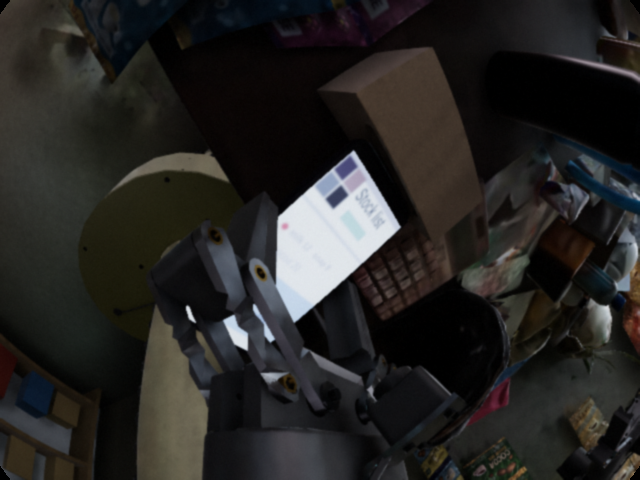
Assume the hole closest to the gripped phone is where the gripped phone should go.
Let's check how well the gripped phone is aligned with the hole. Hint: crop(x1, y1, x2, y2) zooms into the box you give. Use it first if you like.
crop(130, 40, 500, 410)
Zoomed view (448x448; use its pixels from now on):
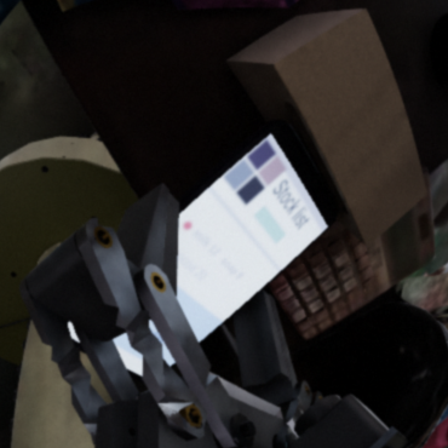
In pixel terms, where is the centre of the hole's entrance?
(320, 163)
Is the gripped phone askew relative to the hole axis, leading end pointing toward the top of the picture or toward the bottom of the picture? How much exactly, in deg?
up, 4 degrees
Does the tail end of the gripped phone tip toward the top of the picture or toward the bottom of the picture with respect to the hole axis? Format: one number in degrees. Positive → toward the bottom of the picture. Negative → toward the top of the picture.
4
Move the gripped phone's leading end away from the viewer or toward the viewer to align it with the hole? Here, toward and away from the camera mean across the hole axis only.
toward
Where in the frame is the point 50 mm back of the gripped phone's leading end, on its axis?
(243, 232)
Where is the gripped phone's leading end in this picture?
(314, 168)
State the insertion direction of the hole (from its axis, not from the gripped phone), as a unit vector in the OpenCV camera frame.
[0.79, -0.61, -0.10]
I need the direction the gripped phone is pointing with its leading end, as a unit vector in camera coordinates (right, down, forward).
[0.74, -0.67, -0.01]
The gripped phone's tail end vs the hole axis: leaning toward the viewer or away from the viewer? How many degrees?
toward, 5 degrees
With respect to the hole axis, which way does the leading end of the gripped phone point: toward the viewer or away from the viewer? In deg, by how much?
away, 5 degrees
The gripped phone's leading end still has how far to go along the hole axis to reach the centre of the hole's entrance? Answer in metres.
0.0021 m
